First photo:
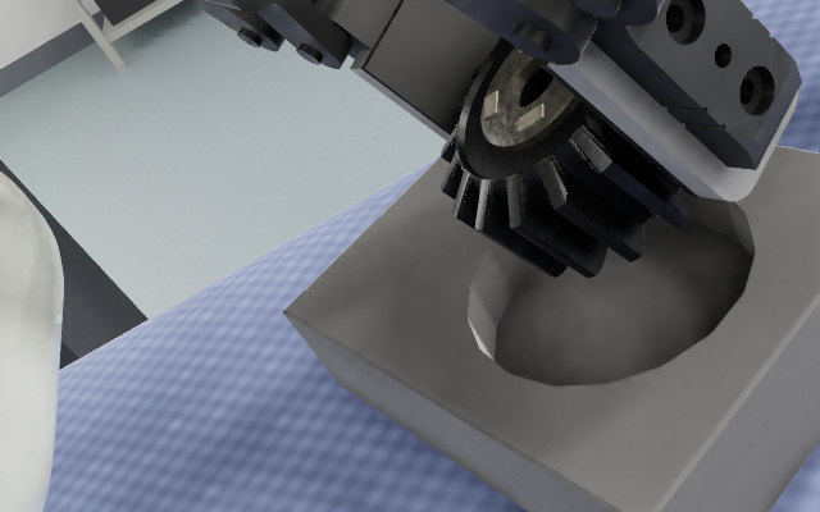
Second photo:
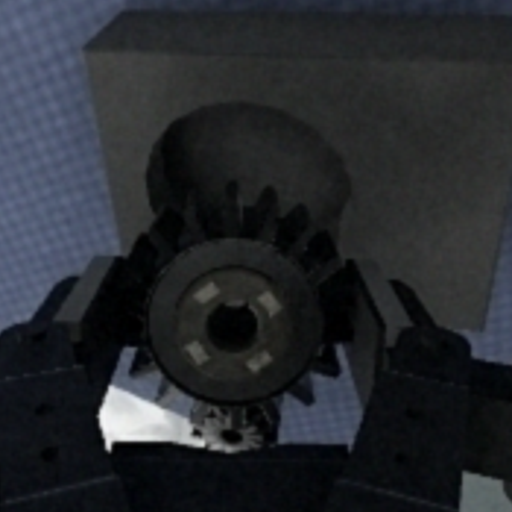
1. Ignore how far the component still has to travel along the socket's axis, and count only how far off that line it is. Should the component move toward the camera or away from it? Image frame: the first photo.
toward
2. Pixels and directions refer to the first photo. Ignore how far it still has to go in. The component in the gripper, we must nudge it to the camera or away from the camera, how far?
To the camera, 8.4 mm.
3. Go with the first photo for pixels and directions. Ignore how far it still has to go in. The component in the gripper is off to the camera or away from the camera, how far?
Away from the camera, 8.4 mm.
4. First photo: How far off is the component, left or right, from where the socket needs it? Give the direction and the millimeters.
11.0 mm right
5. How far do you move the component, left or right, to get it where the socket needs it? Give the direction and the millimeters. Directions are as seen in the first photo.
11.0 mm left
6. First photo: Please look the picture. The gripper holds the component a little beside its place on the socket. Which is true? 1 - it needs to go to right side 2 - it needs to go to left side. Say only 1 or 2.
2
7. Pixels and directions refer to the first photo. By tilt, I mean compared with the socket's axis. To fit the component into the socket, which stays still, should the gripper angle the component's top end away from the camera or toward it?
Angle the top end 4 degrees away from the camera.
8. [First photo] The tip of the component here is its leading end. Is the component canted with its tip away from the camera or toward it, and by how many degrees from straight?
Tip away from the camera, 4°
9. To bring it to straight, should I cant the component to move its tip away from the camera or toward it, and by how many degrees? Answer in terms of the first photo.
Tip toward the camera, 4°
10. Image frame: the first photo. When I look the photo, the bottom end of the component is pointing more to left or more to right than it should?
right
